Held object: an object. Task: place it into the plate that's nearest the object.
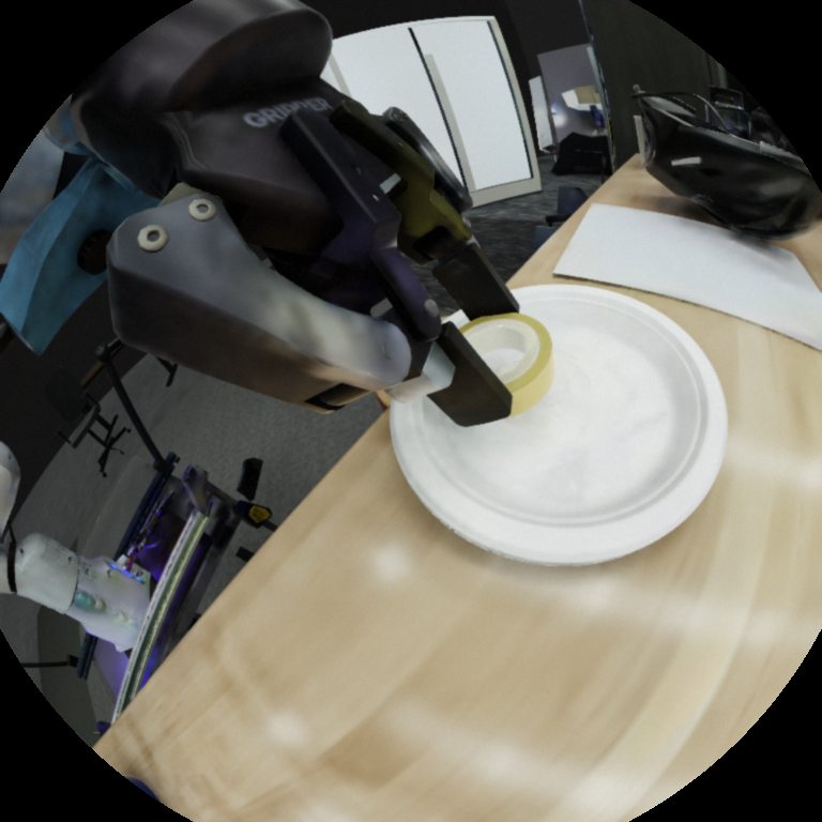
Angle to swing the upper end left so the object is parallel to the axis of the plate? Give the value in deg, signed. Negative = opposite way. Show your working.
Lower end at x=499, y=372
10 mm back along its center line: x=493, y=355
If it were straight, that would be at x=496, y=353
The difference has a component of 3.2 px left
At about 2.59 px/mm, that's 3.2 / 2.59 = 1.2 mm
Its upper end leans asin(1.2 / 10) = 7° that way, so its lower end points right
=> -7
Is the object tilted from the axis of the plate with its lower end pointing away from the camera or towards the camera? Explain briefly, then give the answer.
Lower end at x=499, y=372
10 mm back along its center line: x=493, y=355
If it were straight, that would be at x=496, y=353
The difference has a component of 0.9 px towards the camera
At about 1.73 px/mm, that's 0.9 / 1.73 = 0.5 mm
Its upper end leans asin(0.5 / 10) = 3° that way, so its lower end points away from the camera
=> Away
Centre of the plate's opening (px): x=562, y=374
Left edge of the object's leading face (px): x=446, y=380
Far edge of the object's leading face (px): x=499, y=335
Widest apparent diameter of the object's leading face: 112 px
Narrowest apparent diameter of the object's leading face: 82 px
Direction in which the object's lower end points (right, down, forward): [0.43, 0.58, 0.70]
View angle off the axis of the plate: 45°
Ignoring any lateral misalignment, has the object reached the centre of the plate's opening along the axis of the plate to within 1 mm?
No
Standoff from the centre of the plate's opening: 8.3 mm
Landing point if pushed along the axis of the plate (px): x=501, y=386
